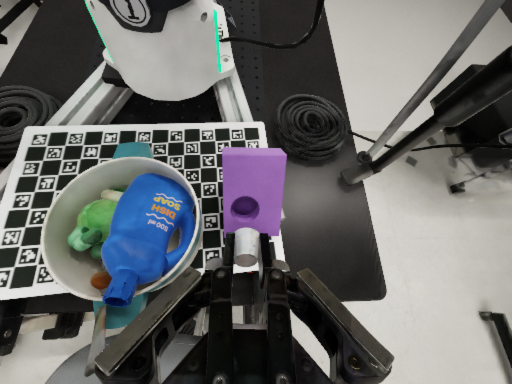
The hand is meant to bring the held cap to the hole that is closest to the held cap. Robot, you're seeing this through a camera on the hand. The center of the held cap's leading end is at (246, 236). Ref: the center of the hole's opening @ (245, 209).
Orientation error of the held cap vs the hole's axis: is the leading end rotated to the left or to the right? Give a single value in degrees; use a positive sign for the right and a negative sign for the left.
+6
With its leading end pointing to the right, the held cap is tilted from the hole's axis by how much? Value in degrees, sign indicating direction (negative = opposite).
+6
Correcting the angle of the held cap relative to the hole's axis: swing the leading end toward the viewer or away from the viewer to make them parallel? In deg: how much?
away, 15 degrees
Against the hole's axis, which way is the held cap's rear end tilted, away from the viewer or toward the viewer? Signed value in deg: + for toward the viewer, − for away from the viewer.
-15
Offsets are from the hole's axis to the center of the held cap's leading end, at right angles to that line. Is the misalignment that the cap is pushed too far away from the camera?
Yes
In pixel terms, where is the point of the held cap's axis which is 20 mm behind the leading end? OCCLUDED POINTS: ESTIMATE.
(245, 256)
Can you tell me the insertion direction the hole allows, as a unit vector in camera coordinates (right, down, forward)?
[-0.11, -0.40, 0.91]
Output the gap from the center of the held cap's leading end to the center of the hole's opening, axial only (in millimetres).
21.4 mm
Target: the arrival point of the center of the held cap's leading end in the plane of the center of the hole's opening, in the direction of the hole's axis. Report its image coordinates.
(244, 223)
